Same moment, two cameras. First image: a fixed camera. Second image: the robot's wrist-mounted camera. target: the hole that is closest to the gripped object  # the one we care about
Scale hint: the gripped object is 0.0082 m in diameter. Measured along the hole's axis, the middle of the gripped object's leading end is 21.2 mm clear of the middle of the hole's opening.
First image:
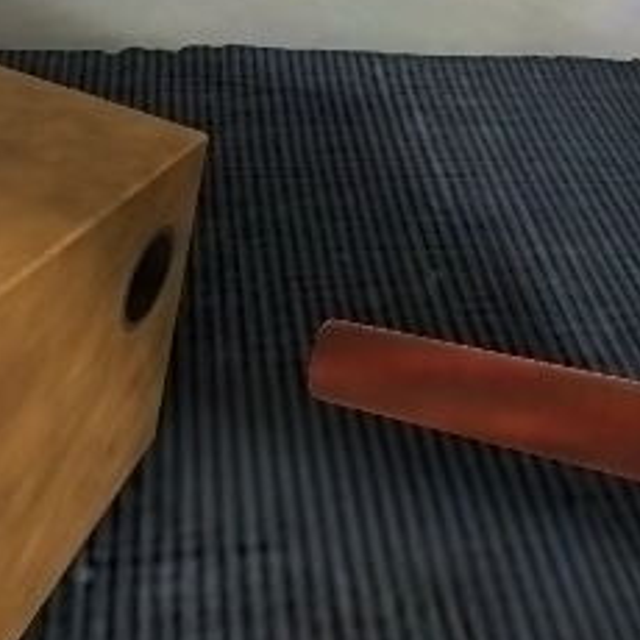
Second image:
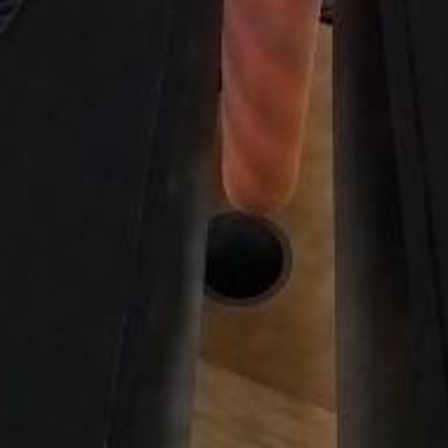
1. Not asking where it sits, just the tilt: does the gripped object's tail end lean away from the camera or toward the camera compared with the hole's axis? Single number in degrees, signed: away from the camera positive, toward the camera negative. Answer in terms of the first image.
-13
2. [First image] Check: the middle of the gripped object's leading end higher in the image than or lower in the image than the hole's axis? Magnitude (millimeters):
lower, 1.4 mm
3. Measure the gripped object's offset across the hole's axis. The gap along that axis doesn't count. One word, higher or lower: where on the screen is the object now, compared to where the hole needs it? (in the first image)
lower
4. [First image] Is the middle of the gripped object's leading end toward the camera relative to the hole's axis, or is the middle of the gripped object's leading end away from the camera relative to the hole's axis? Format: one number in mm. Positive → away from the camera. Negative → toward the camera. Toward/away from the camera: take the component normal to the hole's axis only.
-1.8
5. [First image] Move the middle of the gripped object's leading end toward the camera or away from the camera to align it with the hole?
away
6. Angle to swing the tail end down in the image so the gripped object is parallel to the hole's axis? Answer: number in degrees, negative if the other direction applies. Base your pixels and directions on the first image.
7
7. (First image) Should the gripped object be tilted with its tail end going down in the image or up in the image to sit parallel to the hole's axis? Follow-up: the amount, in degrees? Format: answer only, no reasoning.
down, 7 deg
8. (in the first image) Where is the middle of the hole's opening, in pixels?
[149, 278]
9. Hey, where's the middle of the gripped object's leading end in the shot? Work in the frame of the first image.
[322, 357]
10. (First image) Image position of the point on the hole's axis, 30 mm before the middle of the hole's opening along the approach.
[406, 374]
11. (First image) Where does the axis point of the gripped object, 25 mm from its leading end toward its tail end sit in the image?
[580, 417]
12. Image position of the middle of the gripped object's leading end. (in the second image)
[259, 180]
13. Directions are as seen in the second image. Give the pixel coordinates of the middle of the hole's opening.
[239, 258]
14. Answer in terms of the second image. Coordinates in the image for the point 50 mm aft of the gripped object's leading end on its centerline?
[267, 55]
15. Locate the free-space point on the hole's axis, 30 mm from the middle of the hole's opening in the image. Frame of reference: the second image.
[240, 134]
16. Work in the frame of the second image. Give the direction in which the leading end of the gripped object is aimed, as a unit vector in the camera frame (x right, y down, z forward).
[0.05, 0.36, 0.93]
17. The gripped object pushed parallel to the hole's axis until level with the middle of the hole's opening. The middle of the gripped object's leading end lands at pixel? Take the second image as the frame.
[257, 264]
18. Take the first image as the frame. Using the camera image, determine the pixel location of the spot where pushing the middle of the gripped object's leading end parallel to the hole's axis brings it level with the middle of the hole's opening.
[140, 288]
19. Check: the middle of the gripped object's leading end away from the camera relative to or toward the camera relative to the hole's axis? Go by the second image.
toward
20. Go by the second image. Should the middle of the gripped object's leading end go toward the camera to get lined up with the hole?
no
